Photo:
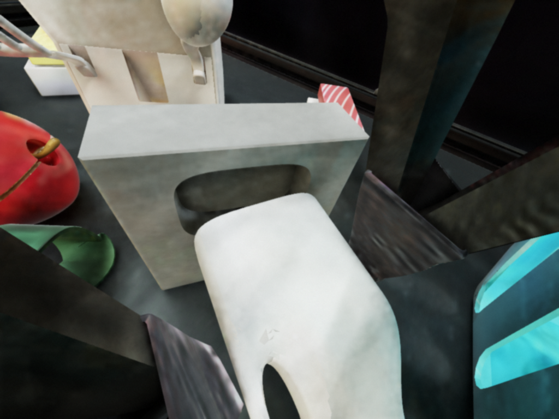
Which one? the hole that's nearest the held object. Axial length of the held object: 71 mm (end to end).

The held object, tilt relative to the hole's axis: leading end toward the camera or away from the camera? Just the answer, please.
toward

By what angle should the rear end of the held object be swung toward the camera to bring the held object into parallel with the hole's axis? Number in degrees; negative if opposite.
5

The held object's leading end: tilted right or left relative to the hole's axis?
left

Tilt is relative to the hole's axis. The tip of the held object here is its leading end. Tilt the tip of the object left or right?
Right

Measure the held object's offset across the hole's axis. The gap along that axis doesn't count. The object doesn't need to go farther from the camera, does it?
No, it doesn't.
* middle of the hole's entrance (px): (247,203)
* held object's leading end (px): (256,226)
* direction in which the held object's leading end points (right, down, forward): [-0.45, -0.76, 0.47]
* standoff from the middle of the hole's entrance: 6.3 mm
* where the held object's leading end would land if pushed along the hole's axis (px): (251,211)
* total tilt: 9°
